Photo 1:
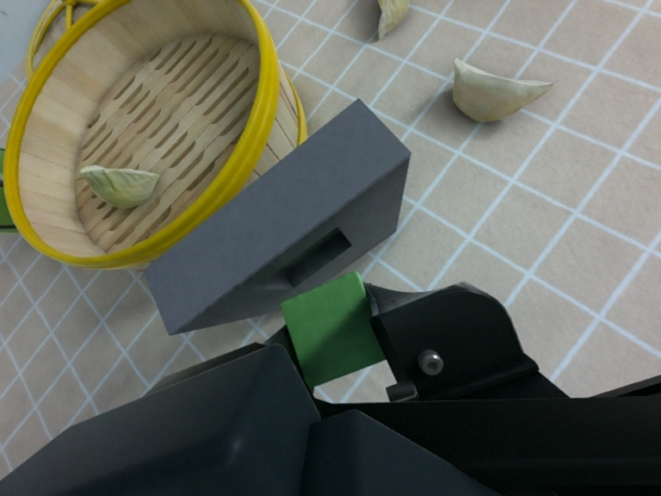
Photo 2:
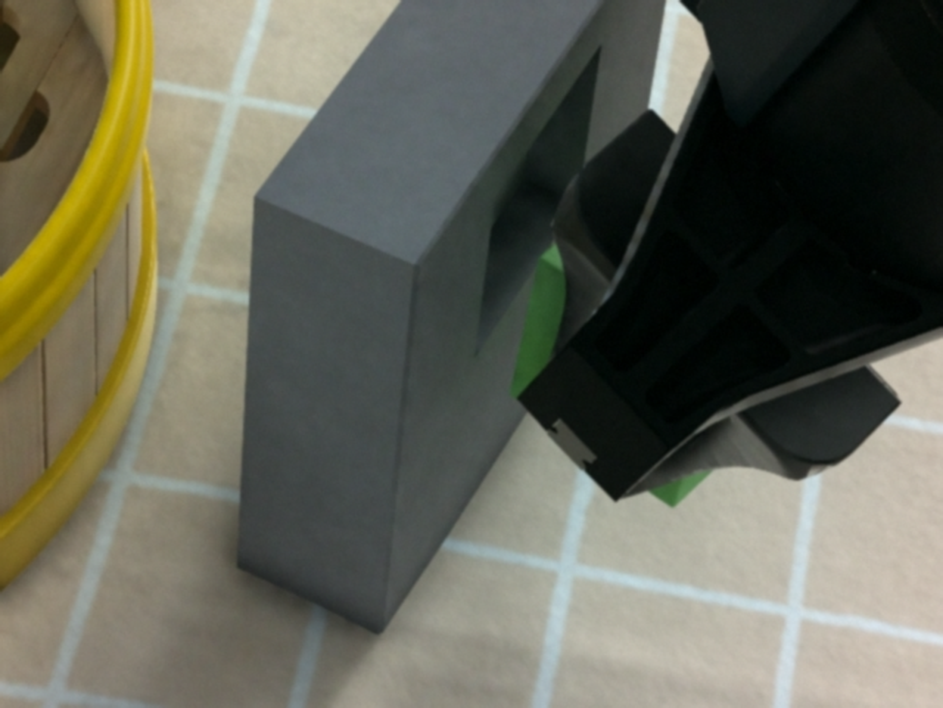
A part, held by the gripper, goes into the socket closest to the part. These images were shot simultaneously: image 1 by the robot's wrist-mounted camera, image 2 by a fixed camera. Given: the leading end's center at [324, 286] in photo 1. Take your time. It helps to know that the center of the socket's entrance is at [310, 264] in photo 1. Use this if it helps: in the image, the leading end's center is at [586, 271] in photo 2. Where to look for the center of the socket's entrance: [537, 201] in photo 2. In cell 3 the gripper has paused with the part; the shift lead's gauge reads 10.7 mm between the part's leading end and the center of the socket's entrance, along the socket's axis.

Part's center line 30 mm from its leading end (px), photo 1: [349, 350]
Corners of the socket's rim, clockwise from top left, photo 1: [252, 289], [337, 226], [352, 245], [292, 289]
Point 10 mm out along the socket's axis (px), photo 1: [322, 282]
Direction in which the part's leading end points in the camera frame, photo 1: [-0.37, -0.90, 0.22]
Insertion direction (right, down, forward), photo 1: [-0.55, -0.79, 0.27]
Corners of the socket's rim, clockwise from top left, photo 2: [602, 42], [578, 203], [474, 359], [493, 199]
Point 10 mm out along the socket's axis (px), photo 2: [593, 225]
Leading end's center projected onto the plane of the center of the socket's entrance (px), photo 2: [527, 246]
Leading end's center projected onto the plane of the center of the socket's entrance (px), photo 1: [312, 268]

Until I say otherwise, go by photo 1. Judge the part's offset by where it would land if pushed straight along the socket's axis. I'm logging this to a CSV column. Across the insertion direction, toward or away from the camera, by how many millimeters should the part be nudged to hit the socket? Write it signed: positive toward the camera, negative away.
9

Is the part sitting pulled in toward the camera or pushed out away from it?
Pushed out away from the camera, 9 mm.

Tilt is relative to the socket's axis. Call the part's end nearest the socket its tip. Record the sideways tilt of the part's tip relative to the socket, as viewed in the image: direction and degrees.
Right, 12°

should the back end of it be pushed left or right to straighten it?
right

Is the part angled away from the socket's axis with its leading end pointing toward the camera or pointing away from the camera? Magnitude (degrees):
Toward, 4 degrees

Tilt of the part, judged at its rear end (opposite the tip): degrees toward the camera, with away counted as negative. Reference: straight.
-4°

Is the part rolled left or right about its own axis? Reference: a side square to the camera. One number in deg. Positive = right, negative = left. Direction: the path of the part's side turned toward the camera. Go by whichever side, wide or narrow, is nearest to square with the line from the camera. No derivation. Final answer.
-11

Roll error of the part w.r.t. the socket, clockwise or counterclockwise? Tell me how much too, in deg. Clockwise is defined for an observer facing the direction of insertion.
Clockwise, 2 degrees

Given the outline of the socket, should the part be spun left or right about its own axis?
Left

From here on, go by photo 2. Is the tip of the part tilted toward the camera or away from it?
away

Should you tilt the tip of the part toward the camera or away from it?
toward
